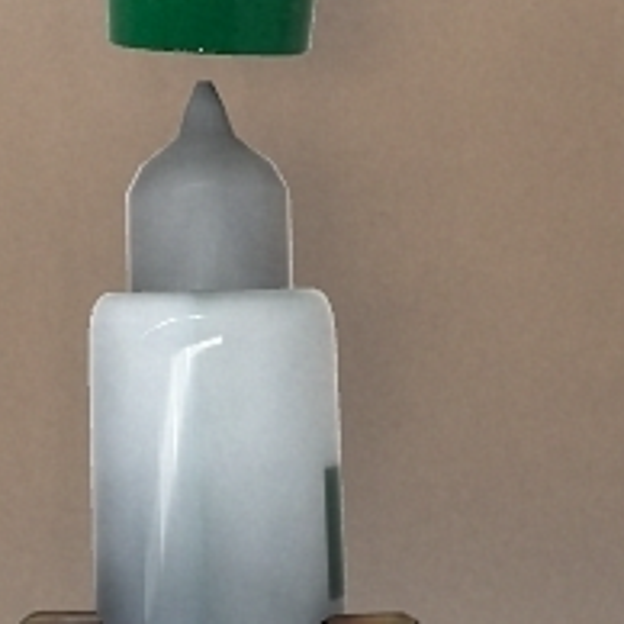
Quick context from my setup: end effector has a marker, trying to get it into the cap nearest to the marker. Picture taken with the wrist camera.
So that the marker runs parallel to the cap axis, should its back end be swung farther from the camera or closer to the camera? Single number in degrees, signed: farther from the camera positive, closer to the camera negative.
9
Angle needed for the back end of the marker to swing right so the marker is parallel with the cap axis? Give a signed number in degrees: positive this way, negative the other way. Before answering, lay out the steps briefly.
Leading end at (204, 81)
30 mm back along its center line: (217, 507)
If it were straight, that would be at (184, 495)
The difference has a component of 33.2 px right
At about 13.99 px/mm, that's 33.2 / 13.99 = 2.4 mm
Its back end leans asin(2.4 / 30) = 5° that way, so its leading end points left
Answer: -5
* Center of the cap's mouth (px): (208, 48)
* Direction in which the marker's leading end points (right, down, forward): [-0.02, -0.98, 0.20]
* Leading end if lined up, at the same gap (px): (206, 79)
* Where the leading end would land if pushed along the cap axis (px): (205, 50)
